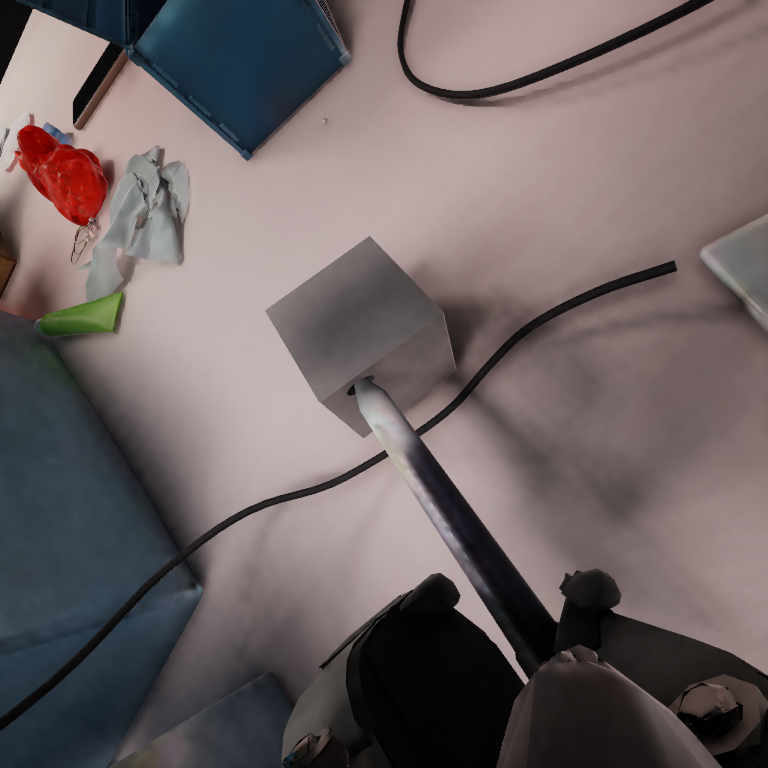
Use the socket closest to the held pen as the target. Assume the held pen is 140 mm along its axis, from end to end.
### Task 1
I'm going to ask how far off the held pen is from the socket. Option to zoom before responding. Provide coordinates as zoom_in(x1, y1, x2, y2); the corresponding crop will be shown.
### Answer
zoom_in(310, 330, 470, 490)
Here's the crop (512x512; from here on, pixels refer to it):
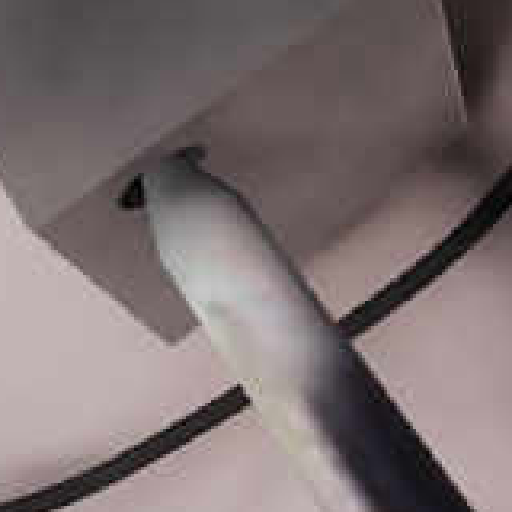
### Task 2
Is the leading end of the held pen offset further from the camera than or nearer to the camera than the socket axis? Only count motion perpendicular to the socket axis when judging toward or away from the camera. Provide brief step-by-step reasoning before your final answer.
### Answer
Leading end at x=160, y=166, socket at x=162, y=177
Gap along the axis ≈ 2.5 mm
Pushed straight in, it lands at x=149, y=150
Its miss has a component of 29.9 px nearer to the camera
Scale that way ≈ 4.64 px/mm
Offset = 29.9 / 4.64 = 6.4 mm
Answer: Nearer
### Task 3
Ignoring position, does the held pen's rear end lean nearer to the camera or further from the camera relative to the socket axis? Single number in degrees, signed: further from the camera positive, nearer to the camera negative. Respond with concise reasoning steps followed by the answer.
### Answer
If it were straight, the held pen would be seen about 59° from end-on
It's seen about 52° from end-on
Its rear end leans 59 - 52 = 7° nearer to the camera, so its leading end points further from the camera
Answer: -7
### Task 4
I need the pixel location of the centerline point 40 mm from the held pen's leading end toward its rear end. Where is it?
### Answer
x=362, y=457
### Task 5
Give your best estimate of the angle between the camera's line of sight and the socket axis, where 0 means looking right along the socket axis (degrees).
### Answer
59°
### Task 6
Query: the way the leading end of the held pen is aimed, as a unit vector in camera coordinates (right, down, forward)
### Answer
[-0.49, -0.65, 0.58]
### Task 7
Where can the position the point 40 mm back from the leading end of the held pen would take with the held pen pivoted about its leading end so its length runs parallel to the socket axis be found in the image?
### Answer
x=370, y=471
